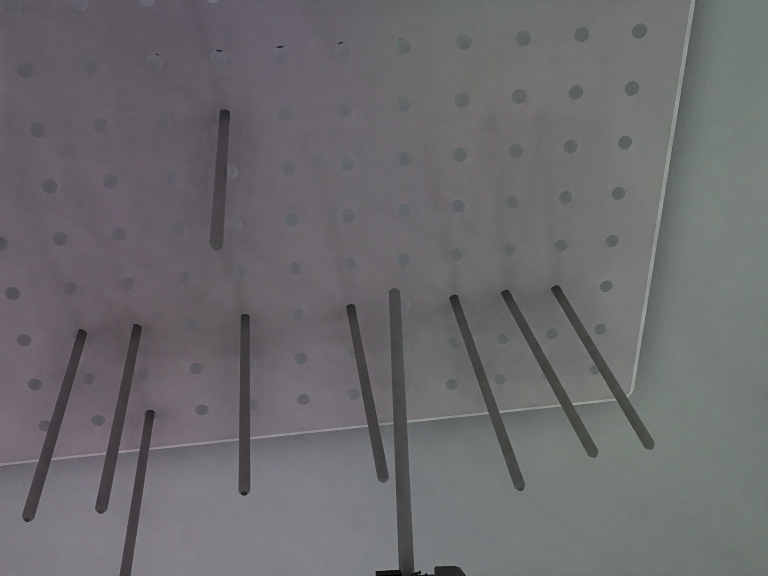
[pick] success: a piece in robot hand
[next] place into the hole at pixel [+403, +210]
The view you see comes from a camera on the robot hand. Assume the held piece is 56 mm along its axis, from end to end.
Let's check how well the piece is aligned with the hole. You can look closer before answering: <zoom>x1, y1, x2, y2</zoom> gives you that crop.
<zoom>160, 140, 510, 490</zoom>
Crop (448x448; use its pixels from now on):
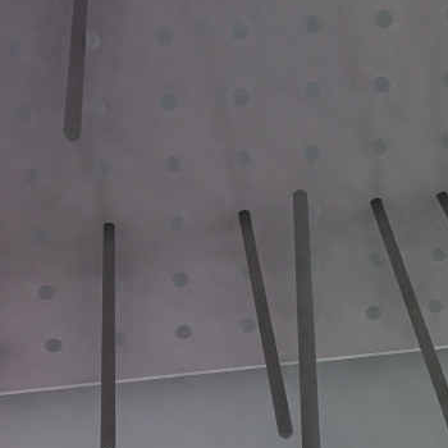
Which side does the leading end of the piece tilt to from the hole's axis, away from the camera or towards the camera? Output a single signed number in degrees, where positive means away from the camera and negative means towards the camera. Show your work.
Leading end at (300, 192)
30 mm back along its center line: (309, 409)
If it were straight, that would be at (347, 355)
The difference has a component of 46.7 px away from the camera
At about 8.43 px/mm, that's 46.7 / 8.43 = 5.5 mm
Its tail end leans asin(5.5 / 30) = 11° that way, so its leading end points towards the camera
=> -11
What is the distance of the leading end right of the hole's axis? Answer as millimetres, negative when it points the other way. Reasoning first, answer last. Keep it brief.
Leading end at (300, 192), hole at (311, 90)
Gap along the axis ≈ 32.7 mm
Pushed straight in, it lands at (266, 74)
Its miss has a component of 38.1 px left
Scale that way ≈ 7.25 px/mm
Offset = 38.1 / 7.25 = 5.3 mm
=> -5.3
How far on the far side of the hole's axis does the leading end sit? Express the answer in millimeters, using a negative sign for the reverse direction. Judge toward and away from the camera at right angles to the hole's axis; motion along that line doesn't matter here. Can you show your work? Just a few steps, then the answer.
Leading end at (300, 192), hole at (311, 90)
Gap along the axis ≈ 32.7 mm
Pushed straight in, it lands at (266, 74)
Its miss has a component of 29.1 px towards the camera
Scale that way ≈ 6.57 px/mm
Offset = 29.1 / 6.57 = 4.4 mm
=> -4.4
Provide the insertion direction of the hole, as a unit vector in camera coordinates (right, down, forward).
[-0.13, -0.49, 0.86]
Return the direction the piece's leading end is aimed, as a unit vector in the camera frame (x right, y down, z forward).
[-0.02, -0.68, 0.74]
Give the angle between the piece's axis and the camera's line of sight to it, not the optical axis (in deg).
43
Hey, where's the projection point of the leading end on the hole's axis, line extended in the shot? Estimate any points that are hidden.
(354, 209)
